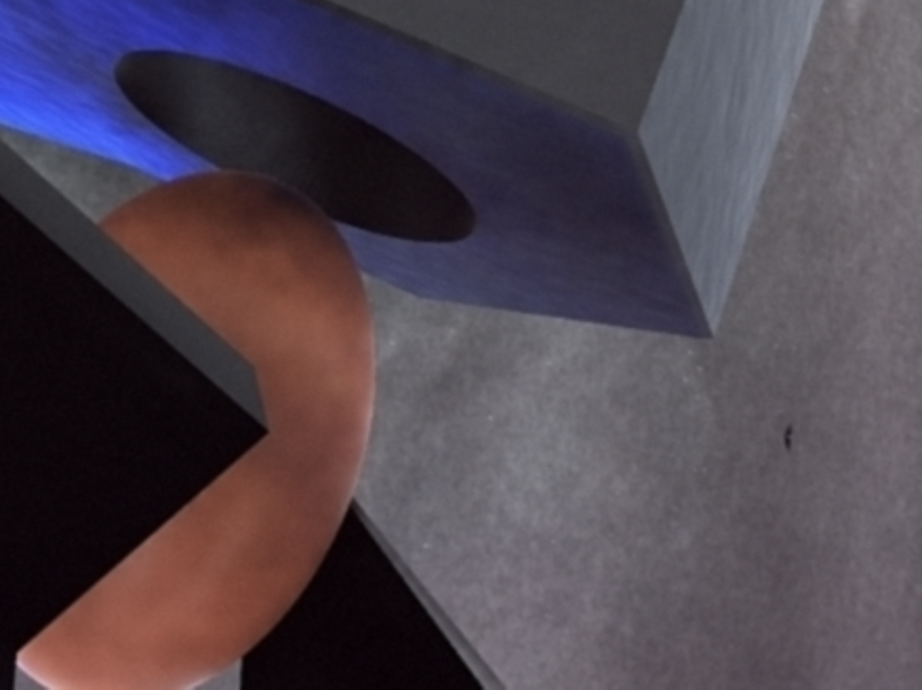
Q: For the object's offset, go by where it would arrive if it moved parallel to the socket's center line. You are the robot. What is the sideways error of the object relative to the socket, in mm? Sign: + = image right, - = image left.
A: +1 mm
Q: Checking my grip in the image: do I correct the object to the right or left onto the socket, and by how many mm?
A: Left, 1 mm
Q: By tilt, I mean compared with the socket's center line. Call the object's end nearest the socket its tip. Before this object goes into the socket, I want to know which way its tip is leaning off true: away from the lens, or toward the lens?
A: Away from the lens
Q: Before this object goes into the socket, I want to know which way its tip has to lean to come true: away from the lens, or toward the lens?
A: Toward the lens
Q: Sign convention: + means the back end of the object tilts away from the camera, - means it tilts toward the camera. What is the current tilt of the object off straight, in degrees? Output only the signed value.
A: -4.3
